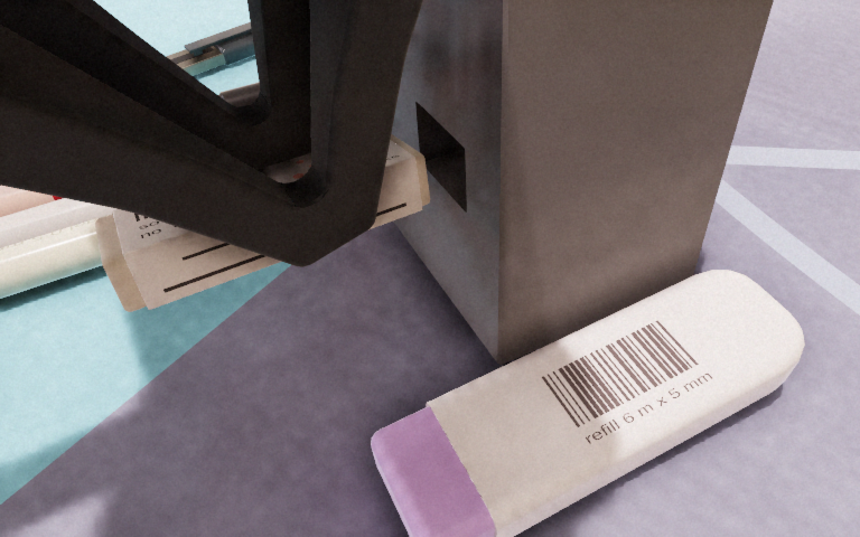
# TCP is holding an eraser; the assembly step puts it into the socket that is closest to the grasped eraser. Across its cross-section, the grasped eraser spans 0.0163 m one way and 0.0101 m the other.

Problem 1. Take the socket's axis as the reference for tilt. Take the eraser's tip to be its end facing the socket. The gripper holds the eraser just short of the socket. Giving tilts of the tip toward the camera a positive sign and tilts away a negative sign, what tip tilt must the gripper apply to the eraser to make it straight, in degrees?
+3°
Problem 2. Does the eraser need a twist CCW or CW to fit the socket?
It needs an 8° twist CW.
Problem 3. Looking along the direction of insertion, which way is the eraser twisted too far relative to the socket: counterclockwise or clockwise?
counterclockwise
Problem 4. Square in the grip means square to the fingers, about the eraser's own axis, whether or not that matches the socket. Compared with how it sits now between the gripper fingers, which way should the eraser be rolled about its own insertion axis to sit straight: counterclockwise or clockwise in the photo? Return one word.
clockwise
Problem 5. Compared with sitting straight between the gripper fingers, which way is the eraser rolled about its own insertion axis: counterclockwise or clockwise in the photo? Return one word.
counterclockwise
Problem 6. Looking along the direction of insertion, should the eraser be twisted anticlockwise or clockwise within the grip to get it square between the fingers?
clockwise
